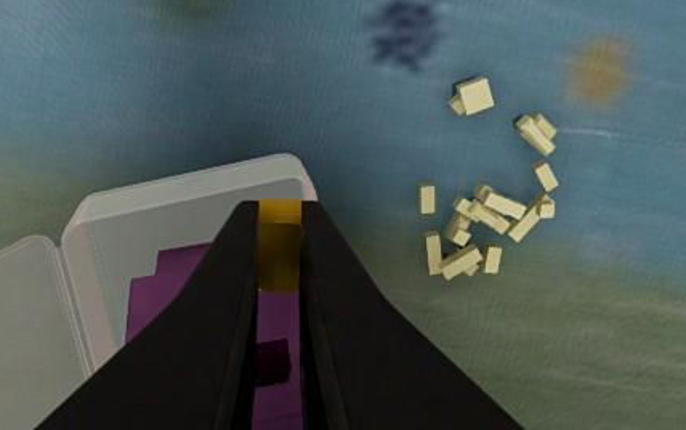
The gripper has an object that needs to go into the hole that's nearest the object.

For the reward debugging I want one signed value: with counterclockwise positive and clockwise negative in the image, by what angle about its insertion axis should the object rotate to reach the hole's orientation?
8°

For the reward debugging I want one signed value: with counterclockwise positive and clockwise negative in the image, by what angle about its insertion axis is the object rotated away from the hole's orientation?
-8°

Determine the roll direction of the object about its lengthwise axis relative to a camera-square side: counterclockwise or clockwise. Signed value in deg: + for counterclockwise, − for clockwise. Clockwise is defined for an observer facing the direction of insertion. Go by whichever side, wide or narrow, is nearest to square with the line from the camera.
-1

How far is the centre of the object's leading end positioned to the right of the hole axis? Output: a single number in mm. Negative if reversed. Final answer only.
6.0

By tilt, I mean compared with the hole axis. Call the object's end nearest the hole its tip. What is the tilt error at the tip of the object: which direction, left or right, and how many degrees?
Left, 6°

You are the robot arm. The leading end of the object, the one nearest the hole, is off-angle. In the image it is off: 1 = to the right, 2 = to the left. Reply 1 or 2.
2

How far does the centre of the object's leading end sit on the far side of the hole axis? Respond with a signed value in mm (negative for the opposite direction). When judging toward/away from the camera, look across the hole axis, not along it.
-3.0

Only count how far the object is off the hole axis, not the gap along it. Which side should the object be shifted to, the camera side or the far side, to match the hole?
The far side, 3.0 mm.

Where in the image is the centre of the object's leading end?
(279, 283)

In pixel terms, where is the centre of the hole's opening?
(256, 364)

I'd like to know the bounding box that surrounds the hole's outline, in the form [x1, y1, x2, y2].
[222, 338, 290, 391]

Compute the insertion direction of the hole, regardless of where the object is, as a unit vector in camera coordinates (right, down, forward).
[0.08, 0.87, 0.49]

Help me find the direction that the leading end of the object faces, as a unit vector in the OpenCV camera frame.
[-0.03, 0.88, 0.48]

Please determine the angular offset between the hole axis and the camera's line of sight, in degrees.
37°

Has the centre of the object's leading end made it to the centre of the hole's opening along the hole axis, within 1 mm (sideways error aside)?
no

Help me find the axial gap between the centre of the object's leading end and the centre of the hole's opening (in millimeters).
23.1 mm

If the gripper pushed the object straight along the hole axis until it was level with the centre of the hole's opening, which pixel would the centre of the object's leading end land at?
(290, 372)

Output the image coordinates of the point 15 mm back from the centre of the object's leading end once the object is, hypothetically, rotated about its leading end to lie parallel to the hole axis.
(270, 216)

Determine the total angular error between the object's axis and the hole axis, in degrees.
6°
